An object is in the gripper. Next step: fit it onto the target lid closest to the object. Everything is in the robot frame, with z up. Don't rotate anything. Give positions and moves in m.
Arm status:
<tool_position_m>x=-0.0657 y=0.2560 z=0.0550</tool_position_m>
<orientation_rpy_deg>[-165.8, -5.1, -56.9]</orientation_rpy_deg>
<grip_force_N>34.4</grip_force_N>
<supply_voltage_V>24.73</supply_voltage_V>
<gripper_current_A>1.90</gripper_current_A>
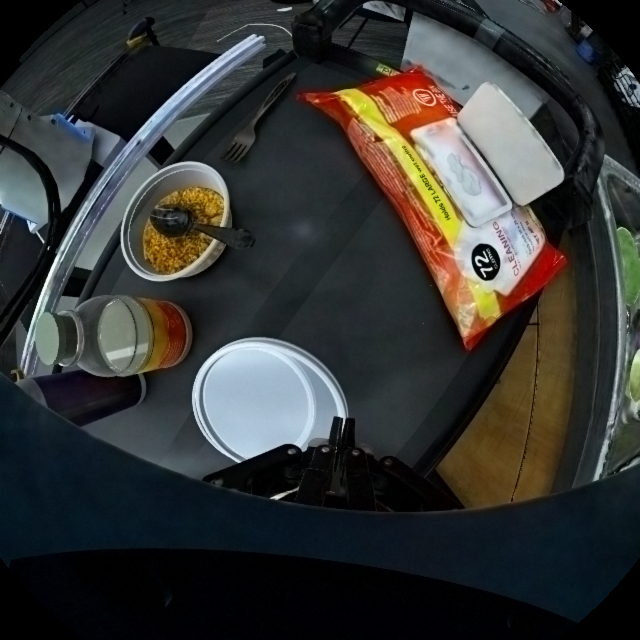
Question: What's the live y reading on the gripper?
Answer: 0.2560
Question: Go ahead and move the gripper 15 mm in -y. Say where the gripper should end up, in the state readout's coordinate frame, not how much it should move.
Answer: x=-0.0657 y=0.2410 z=0.0550
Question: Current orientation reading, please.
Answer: [-165.8, -5.1, -56.9]
